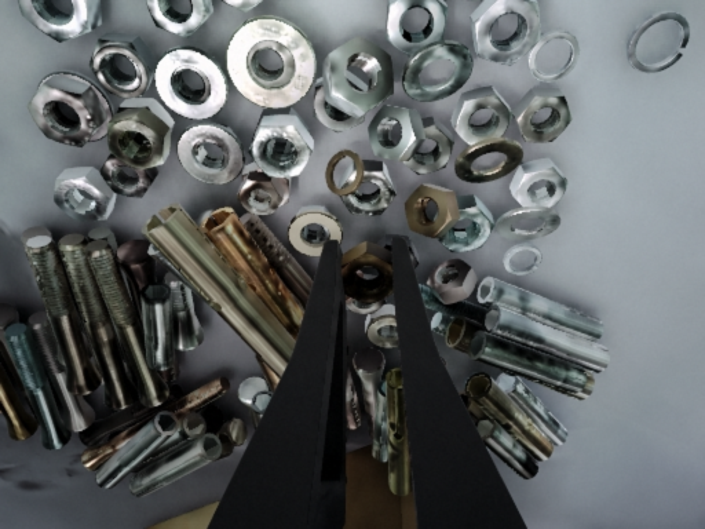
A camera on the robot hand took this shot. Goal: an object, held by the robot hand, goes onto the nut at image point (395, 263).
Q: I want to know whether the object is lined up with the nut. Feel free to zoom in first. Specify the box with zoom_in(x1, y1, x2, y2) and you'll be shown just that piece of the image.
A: zoom_in(280, 140, 480, 340)
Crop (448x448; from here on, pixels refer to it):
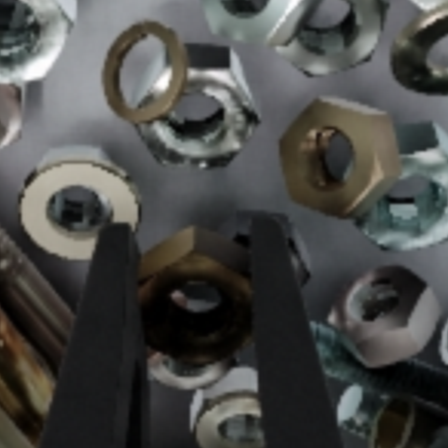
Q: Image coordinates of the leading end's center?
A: (198, 282)
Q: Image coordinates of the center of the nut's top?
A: (258, 275)
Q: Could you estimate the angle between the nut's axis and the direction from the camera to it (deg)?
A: 40°
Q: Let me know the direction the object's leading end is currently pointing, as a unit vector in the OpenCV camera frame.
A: [0.03, -0.52, 0.85]
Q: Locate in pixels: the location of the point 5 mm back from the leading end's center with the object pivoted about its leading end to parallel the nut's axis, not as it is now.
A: (198, 308)
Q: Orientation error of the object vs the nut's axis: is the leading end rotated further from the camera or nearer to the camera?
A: further
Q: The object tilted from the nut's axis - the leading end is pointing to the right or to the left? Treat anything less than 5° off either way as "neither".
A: neither
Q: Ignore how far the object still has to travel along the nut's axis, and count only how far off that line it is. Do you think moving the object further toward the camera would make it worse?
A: Yes
